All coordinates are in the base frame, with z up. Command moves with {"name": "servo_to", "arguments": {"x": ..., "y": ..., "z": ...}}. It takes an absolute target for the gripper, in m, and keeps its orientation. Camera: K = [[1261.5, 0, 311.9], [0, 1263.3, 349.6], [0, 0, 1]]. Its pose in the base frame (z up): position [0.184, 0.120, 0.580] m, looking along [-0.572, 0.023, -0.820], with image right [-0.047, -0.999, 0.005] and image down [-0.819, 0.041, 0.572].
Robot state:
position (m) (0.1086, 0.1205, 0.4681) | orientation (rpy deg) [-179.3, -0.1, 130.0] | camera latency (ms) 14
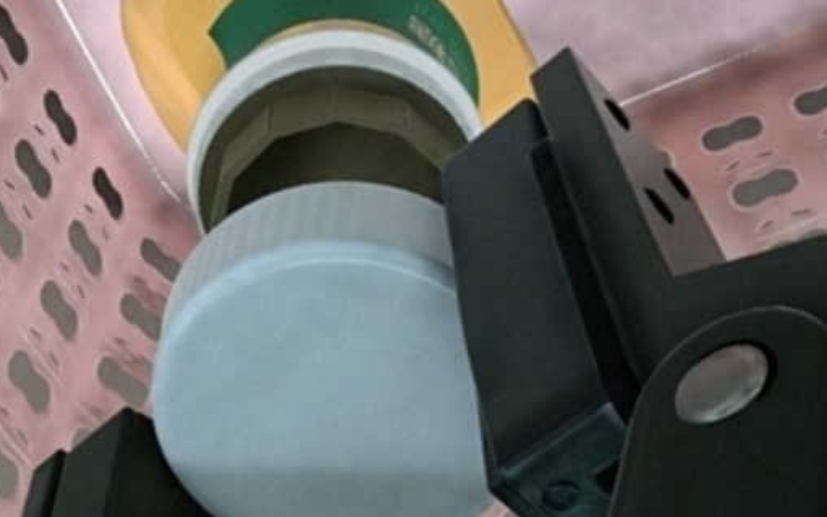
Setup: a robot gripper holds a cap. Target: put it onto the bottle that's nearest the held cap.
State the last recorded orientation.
[-179.3, -0.1, 130.0]

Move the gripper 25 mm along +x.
{"name": "servo_to", "arguments": {"x": 0.1336, "y": 0.1205, "z": 0.4681}}
